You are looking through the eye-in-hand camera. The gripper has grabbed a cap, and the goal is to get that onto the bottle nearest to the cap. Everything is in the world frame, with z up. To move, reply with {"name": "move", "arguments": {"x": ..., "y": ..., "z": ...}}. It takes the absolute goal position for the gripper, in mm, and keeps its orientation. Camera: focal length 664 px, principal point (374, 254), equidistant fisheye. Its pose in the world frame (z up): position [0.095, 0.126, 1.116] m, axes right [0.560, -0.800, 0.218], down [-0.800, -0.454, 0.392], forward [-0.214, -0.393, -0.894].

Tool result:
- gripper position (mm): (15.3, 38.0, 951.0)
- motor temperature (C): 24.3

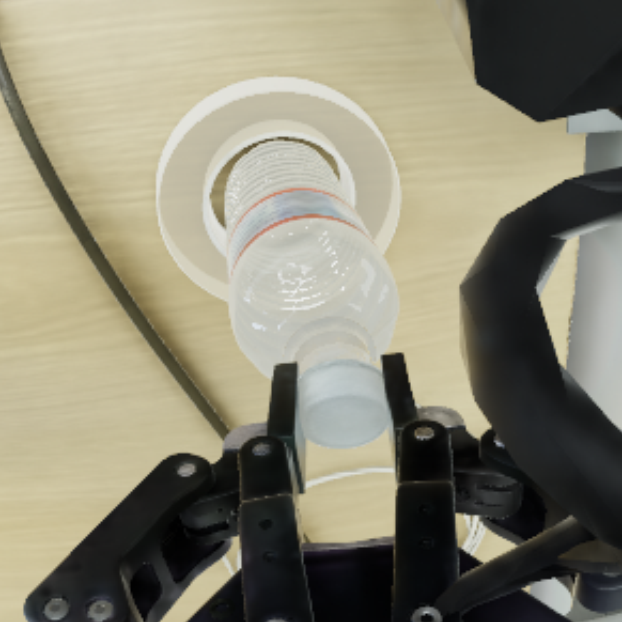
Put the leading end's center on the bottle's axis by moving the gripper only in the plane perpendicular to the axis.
{"name": "move", "arguments": {"x": 13.5, "y": 36.7, "z": 951.0}}

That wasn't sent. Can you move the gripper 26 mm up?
{"name": "move", "arguments": {"x": 15.3, "y": 38.0, "z": 977.0}}

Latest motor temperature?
24.3 C
